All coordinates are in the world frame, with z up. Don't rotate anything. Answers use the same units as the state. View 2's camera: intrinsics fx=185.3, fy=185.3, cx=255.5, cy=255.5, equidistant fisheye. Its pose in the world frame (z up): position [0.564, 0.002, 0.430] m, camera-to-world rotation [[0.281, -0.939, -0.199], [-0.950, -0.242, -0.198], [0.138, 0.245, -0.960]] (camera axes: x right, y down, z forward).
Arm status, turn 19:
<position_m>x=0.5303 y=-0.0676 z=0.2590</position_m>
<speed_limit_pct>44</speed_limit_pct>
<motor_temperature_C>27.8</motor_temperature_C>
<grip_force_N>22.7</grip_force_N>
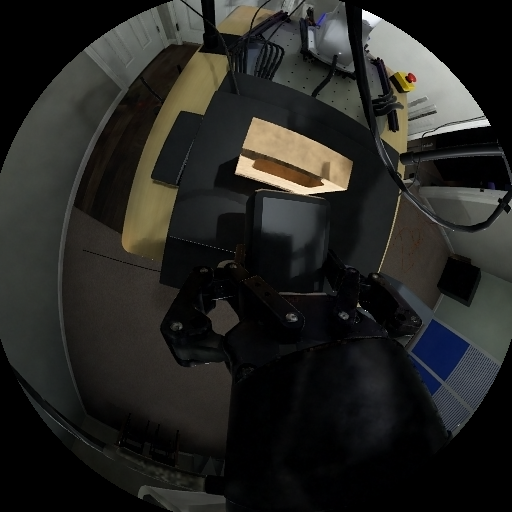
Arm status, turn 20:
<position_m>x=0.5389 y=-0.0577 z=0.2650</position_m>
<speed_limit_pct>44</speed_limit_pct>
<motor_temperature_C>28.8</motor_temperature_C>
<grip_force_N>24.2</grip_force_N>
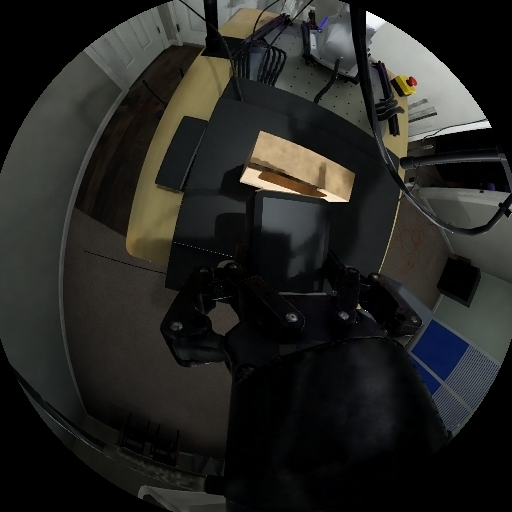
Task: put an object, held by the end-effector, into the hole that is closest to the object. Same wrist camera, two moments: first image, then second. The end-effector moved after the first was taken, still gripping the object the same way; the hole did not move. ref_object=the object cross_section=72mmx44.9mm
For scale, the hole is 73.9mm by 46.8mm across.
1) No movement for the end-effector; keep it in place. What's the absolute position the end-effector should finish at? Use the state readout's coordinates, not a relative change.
x=0.5389 y=-0.0577 z=0.2650
